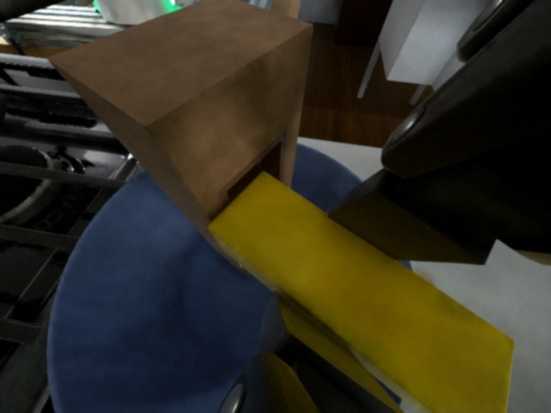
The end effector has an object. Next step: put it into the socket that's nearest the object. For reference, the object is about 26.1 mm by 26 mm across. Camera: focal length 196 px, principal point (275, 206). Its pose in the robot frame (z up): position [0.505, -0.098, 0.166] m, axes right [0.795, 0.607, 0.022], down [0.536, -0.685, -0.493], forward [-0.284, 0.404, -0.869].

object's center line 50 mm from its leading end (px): (361, 304)
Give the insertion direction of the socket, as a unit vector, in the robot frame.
[-1.00, 0.00, 0.00]
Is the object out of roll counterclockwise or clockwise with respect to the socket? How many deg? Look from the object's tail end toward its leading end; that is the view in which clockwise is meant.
0°
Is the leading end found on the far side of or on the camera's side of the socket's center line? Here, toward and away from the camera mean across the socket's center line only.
camera's side
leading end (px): (240, 212)
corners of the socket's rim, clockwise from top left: (226, 191), (281, 140), (279, 185), (239, 227)
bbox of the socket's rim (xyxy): [226, 140, 281, 227]
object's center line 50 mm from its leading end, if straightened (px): (366, 305)
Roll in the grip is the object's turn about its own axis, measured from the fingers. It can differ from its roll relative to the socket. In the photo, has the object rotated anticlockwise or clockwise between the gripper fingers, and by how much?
It has rotated 12° clockwise between the fingers.
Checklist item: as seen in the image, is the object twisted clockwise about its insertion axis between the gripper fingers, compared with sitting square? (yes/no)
Yes
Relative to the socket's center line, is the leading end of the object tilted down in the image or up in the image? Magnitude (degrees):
up, 1°
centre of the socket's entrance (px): (258, 187)
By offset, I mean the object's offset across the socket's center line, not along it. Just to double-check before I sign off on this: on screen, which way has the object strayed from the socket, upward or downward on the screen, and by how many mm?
Downward, 12 mm
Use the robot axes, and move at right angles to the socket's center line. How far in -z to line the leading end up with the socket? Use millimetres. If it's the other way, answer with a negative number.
-1
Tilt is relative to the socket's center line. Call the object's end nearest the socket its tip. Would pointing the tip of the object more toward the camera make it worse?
Yes
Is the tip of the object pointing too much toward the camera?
Yes
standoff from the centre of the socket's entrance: 1 mm
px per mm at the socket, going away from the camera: 1.0
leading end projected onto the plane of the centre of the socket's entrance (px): (237, 210)
